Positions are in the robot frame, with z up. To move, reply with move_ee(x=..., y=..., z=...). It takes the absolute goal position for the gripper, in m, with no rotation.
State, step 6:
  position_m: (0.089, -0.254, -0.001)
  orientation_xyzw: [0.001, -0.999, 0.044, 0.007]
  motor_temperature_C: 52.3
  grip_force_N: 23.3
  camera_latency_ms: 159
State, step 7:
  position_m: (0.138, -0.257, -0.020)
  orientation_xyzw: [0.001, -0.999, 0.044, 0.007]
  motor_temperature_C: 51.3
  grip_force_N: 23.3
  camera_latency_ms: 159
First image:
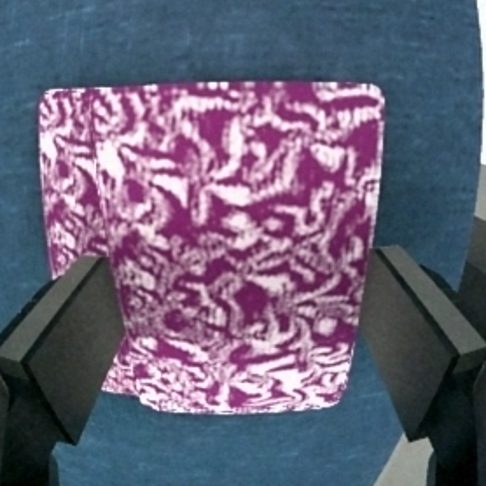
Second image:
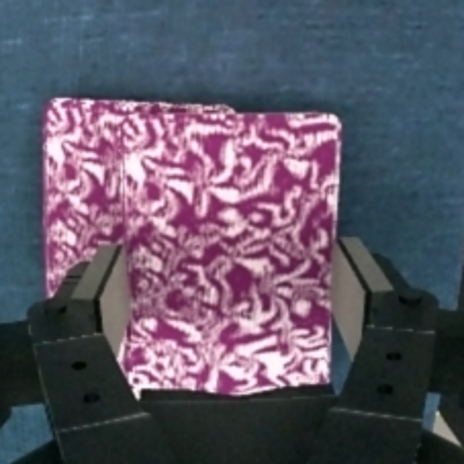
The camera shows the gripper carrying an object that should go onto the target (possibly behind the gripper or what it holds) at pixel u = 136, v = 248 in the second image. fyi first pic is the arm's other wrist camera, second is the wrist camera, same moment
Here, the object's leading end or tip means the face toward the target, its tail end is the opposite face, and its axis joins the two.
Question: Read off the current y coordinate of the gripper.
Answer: -0.257 m

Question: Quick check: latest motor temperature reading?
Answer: 51.3 C

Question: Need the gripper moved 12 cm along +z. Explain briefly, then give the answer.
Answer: Now at (0.138, -0.257, -0.020)
Move by (0.000, 0.000, 0.120)
x: 0.138 + 0.000 = 0.138
y: -0.257 + 0.000 = -0.257
z: -0.020 + 0.120 = 0.100
Final answer: move_ee(x=0.138, y=-0.257, z=0.100)
